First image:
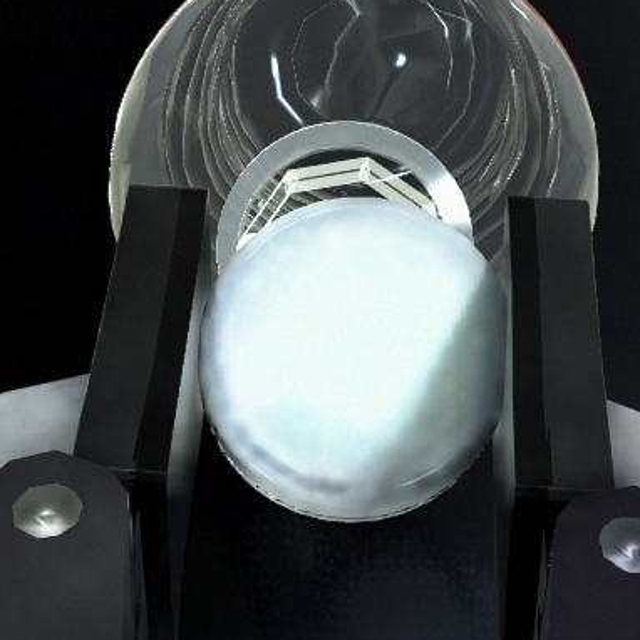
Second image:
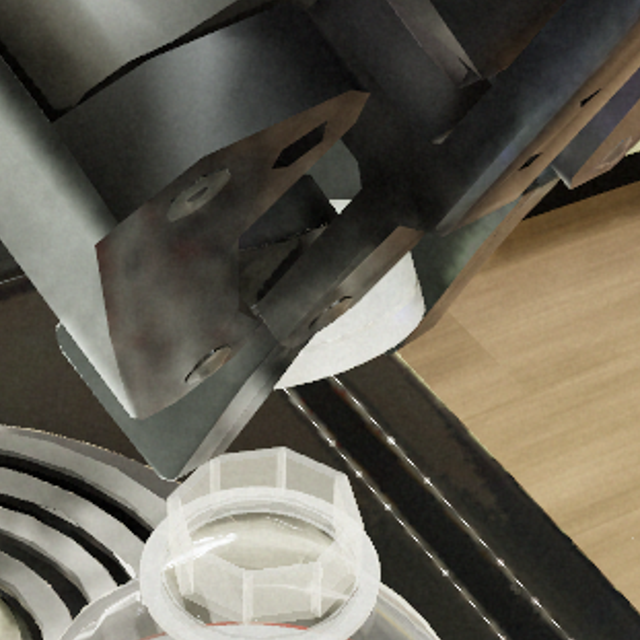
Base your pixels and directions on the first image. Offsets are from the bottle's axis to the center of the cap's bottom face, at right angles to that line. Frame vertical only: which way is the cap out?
Toward the bottom
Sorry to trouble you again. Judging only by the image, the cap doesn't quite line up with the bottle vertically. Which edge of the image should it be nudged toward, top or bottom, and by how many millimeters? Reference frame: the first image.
Top, 2.9 mm
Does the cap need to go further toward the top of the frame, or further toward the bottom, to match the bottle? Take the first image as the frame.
Further toward the top
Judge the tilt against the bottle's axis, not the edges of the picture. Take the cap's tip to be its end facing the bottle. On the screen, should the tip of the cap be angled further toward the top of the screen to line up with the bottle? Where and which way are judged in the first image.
Yes
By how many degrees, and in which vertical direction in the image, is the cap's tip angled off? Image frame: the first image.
26.2° down
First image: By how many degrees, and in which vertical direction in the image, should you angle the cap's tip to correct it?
26.2° up
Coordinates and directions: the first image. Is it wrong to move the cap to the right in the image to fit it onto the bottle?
Yes
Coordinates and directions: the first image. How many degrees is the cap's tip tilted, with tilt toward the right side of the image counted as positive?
-1.7°
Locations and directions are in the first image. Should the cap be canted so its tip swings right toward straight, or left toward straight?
Right
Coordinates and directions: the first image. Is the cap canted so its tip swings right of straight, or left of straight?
Left
